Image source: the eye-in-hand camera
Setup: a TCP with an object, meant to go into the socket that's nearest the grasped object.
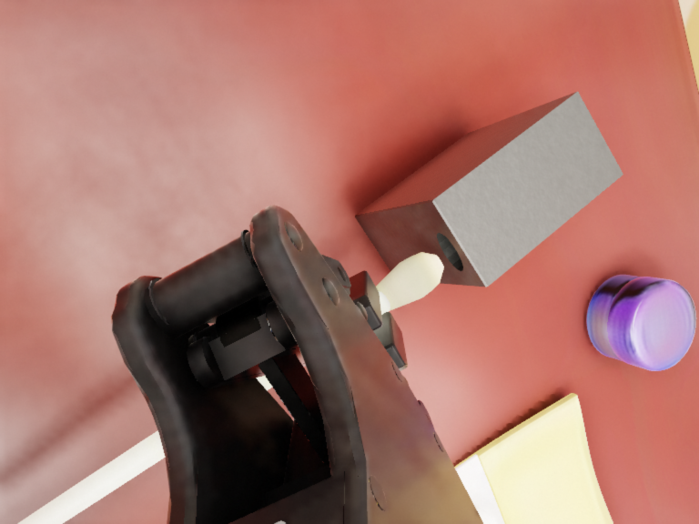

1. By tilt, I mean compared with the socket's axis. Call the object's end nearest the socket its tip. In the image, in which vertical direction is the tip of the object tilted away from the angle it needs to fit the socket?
Down
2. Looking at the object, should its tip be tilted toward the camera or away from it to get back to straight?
away
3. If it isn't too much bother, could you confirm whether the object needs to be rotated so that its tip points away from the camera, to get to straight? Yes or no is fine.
Yes
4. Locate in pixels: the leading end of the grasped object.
(439, 261)
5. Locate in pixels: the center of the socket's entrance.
(450, 252)
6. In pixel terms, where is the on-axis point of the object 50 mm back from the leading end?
(275, 369)
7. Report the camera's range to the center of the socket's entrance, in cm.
16.3 cm
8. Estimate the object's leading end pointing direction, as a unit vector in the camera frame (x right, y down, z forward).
[0.84, -0.54, 0.10]
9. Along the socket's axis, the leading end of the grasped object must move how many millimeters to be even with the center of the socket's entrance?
3.8 mm
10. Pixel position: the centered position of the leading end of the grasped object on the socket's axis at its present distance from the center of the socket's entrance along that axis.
(439, 260)
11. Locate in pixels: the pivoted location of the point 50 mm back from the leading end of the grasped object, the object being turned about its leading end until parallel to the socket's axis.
(285, 383)
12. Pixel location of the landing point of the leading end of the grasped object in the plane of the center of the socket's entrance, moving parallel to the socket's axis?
(450, 253)
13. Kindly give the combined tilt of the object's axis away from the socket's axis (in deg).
10.4 degrees
